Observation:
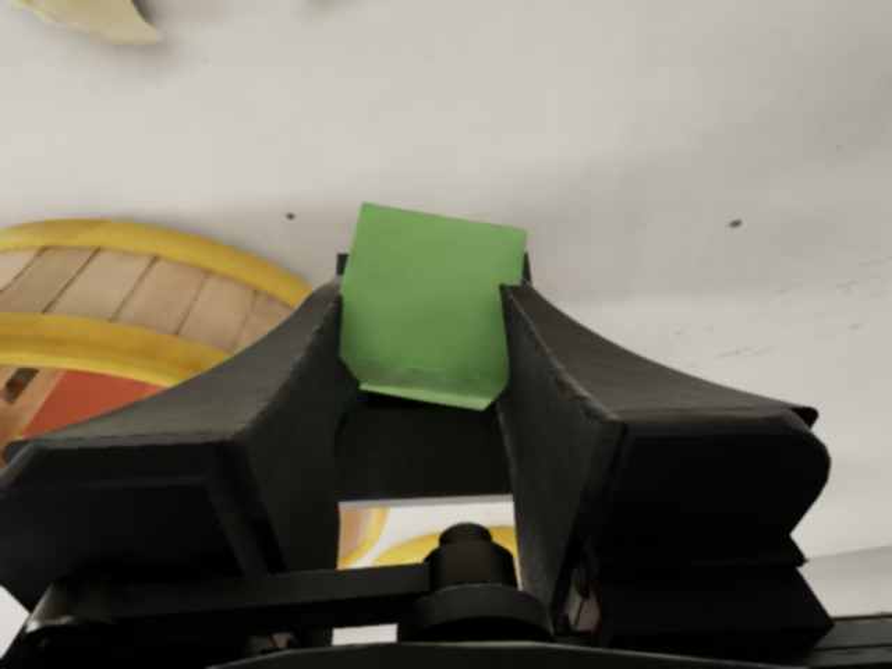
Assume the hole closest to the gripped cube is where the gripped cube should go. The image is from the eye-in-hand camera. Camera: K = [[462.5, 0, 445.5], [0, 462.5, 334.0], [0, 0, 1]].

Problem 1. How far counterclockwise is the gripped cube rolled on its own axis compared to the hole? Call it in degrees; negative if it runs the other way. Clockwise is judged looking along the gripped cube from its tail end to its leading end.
-11
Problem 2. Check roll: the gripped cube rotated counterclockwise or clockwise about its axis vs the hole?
Clockwise
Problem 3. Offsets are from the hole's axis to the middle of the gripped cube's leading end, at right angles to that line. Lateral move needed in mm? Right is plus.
1.9 mm
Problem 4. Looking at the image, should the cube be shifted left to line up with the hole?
No
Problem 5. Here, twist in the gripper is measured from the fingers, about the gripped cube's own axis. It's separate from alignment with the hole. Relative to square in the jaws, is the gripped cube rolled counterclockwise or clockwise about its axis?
Clockwise
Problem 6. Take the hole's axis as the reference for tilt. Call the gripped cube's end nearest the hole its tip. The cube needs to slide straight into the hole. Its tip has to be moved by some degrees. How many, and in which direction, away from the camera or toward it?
6 degrees, toward the camera.
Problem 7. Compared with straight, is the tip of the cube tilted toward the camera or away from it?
The tip is tilted 6° away from the camera.
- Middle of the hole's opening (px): [434, 340]
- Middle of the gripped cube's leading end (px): [427, 337]
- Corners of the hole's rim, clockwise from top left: [364, 281], [498, 279], [511, 405], [360, 410]
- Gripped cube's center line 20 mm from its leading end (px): [427, 310]
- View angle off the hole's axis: 22°
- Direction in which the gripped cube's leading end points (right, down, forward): [-0.04, 0.30, 0.95]
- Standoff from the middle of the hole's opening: 0.0019 m
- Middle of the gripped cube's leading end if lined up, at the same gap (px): [434, 337]
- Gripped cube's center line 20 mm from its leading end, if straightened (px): [428, 303]
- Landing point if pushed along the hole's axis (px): [427, 339]
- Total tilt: 6°
